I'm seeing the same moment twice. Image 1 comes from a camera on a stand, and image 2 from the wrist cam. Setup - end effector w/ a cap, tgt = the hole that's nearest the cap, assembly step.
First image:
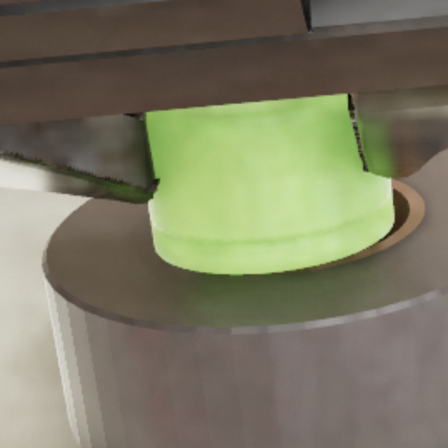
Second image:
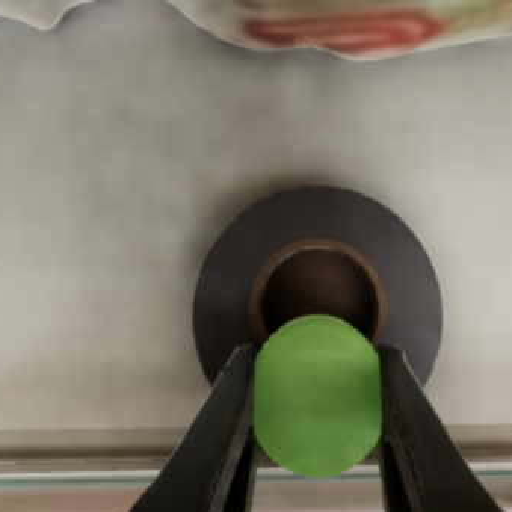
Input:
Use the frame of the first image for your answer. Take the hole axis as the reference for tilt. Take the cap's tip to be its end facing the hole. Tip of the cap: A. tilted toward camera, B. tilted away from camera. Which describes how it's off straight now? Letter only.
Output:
A
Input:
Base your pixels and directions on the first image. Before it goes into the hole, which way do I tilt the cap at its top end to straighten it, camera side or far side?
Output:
Camera side
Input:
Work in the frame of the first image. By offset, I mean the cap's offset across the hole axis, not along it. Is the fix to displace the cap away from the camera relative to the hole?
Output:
Yes
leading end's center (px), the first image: (275, 232)
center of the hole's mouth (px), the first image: (289, 218)
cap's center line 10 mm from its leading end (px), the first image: (265, 155)
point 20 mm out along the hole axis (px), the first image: (273, 74)
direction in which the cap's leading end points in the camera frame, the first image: [0.10, 0.95, 0.30]
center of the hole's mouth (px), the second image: (317, 307)
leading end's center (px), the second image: (317, 379)
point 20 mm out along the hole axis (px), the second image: (318, 313)
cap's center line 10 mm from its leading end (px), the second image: (317, 387)
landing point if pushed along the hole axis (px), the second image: (317, 375)
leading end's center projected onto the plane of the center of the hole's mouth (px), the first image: (279, 267)
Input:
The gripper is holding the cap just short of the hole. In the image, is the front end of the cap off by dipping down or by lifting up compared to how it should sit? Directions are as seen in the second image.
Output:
down
